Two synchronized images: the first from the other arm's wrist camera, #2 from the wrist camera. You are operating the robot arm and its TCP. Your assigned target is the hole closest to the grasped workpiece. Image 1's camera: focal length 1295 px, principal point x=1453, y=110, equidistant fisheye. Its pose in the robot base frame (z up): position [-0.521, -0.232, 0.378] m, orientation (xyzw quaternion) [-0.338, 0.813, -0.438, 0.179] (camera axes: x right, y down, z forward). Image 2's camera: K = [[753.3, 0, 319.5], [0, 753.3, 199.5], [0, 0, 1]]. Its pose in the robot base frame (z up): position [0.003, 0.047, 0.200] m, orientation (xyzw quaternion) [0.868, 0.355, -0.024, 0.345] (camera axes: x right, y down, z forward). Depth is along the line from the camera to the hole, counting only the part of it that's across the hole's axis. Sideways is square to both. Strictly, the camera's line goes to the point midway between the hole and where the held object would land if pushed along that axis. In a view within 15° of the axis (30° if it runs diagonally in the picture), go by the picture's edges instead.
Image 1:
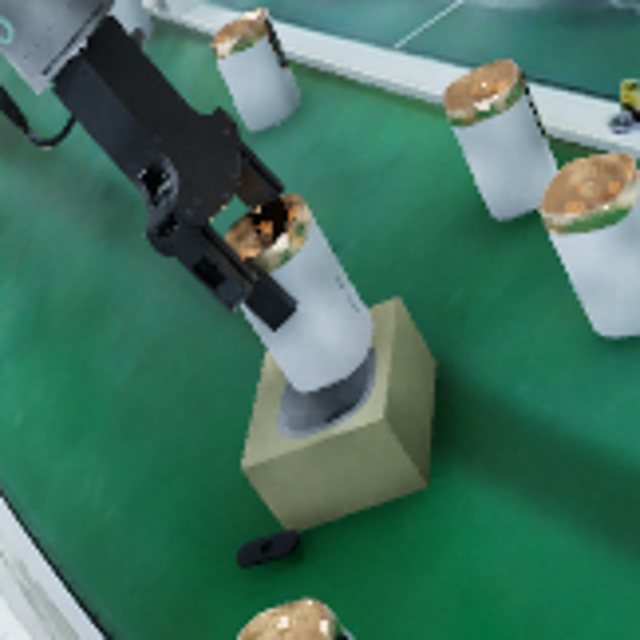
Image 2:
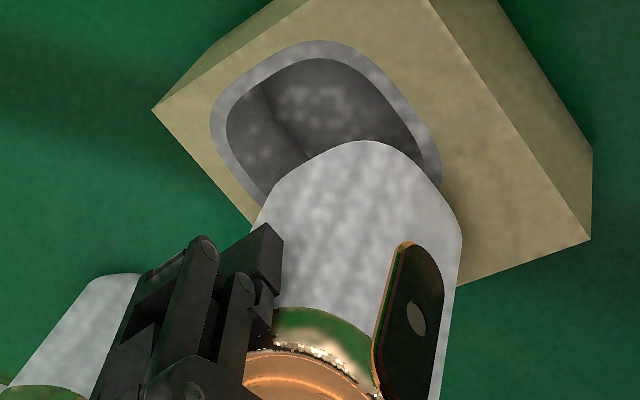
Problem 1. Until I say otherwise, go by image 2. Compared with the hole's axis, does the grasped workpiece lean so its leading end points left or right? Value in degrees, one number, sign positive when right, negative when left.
-2
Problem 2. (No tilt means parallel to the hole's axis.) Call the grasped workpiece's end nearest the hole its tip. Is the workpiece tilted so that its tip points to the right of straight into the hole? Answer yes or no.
no
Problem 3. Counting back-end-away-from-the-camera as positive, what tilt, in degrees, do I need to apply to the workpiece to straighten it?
2 degrees
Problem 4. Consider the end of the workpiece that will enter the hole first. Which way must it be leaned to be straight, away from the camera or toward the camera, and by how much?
Toward the camera, 2°
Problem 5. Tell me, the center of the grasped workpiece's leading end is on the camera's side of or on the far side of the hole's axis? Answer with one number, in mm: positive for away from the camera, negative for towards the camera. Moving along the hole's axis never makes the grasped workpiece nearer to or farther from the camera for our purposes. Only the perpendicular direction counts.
14
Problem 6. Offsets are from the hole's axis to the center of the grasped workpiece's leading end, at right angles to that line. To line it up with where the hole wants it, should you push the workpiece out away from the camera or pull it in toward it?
Pull in
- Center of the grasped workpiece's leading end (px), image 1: x=334, y=354
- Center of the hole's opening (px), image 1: x=326, y=389
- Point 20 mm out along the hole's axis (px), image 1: x=306, y=357
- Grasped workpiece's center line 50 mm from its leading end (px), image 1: x=282, y=272
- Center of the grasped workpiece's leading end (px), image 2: x=364, y=220
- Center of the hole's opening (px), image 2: x=322, y=151
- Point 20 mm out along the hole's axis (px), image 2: x=299, y=194
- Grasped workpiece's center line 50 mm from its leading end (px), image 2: x=321, y=352
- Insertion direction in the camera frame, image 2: [0.29, -0.58, 0.76]
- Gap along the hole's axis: 2 mm
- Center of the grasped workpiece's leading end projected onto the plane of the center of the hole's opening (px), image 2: x=365, y=216
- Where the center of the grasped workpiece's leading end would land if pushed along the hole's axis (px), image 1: x=335, y=357
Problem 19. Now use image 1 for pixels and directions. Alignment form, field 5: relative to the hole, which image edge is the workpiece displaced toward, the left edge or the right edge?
Right edge
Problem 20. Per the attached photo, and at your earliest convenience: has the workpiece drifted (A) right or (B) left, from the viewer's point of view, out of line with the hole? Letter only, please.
A
